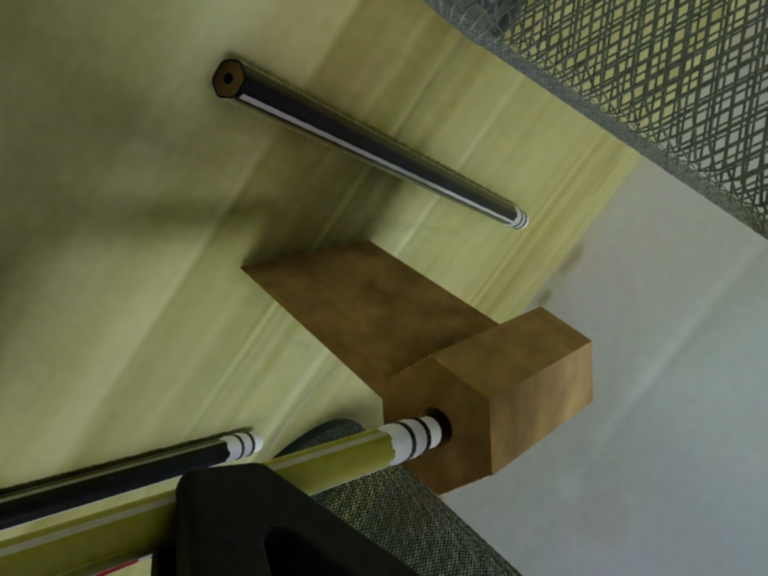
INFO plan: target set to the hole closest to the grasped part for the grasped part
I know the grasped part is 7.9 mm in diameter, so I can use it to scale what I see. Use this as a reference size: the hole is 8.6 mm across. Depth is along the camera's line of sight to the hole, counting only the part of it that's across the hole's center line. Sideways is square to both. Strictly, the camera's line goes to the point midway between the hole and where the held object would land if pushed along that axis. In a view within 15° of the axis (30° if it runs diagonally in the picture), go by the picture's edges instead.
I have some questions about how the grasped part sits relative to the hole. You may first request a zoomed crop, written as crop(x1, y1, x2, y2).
crop(310, 360, 450, 500)
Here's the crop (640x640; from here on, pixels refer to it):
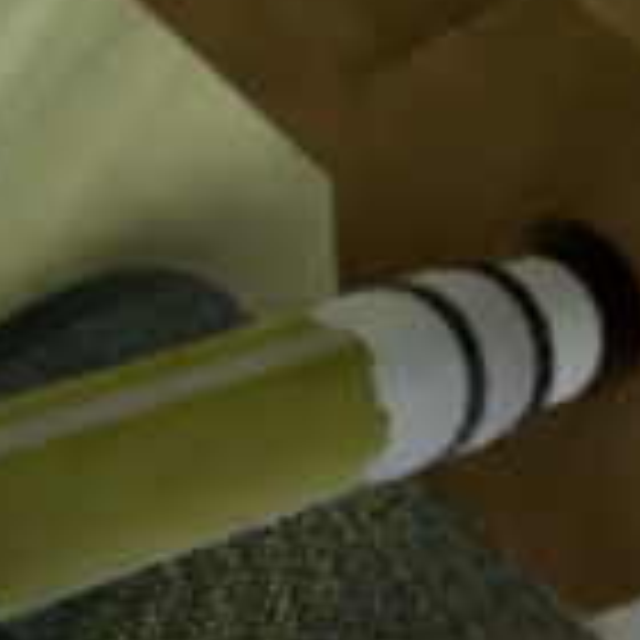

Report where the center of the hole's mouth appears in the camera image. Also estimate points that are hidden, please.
(568, 306)

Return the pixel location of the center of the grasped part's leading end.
(548, 326)

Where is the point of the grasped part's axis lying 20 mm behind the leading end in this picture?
(274, 418)

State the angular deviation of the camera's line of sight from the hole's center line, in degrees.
39

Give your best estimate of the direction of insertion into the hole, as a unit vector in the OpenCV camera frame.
[0.59, -0.17, 0.79]

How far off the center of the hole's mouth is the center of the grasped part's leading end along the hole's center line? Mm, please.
0.7 mm

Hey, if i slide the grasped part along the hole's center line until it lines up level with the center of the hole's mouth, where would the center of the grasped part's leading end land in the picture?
(556, 322)

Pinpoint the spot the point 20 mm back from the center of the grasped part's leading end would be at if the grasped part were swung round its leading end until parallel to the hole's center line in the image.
(284, 479)

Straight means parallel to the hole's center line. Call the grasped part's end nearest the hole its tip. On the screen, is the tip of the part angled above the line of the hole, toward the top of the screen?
No

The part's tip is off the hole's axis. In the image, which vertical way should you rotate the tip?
Up

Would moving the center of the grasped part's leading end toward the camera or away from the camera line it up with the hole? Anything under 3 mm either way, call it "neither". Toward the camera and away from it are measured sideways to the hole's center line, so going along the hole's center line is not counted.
neither

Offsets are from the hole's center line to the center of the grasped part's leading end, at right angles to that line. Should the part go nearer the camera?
Yes
